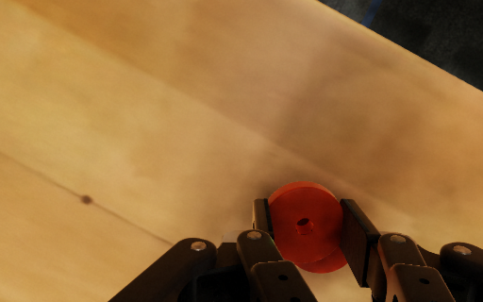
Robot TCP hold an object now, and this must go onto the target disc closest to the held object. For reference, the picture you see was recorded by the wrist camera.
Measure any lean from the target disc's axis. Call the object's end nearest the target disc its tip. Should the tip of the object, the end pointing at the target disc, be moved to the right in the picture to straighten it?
Yes
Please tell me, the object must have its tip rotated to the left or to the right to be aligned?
To the right.
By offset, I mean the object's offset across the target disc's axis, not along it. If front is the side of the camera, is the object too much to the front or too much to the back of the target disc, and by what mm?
Too much to the front, 15.3 mm.
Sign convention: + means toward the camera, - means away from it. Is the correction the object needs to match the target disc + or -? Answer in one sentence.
The correction is -.
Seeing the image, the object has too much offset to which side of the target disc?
The left
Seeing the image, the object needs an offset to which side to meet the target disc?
The right
